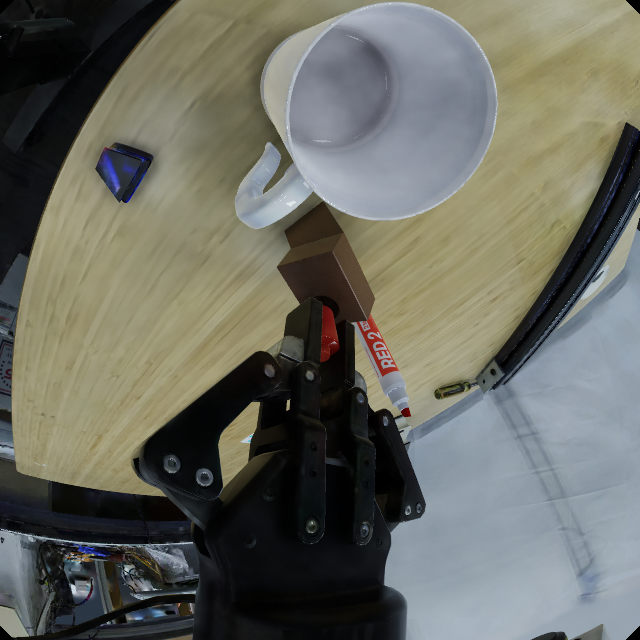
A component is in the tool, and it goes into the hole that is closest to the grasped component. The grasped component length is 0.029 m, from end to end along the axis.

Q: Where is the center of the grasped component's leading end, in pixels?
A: x=319, y=315
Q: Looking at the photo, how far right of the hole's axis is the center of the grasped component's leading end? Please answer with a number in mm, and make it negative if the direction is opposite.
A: -1.0
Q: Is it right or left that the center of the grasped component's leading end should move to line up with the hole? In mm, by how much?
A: Right, 1.0 mm
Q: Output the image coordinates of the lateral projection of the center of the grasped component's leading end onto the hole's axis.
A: x=319, y=318
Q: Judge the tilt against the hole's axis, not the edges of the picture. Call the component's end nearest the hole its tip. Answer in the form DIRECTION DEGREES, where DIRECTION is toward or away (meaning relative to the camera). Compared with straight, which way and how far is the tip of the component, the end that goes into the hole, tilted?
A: away 8
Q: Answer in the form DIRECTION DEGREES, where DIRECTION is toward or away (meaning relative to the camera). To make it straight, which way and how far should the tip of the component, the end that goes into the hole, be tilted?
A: toward 8
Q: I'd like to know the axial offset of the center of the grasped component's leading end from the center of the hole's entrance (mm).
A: 9.1 mm
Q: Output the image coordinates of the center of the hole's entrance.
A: x=324, y=307
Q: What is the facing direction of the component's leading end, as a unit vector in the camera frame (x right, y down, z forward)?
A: [-0.04, -0.70, 0.71]
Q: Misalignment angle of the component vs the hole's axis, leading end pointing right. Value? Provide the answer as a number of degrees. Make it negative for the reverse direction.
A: -20
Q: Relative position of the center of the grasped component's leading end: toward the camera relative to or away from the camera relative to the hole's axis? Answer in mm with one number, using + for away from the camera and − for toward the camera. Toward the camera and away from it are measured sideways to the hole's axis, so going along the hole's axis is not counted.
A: -2.4
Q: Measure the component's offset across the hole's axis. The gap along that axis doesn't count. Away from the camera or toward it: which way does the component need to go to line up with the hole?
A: away
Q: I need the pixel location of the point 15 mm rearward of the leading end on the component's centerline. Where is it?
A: x=320, y=335
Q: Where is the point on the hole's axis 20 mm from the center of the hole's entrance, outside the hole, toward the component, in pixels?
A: x=312, y=332
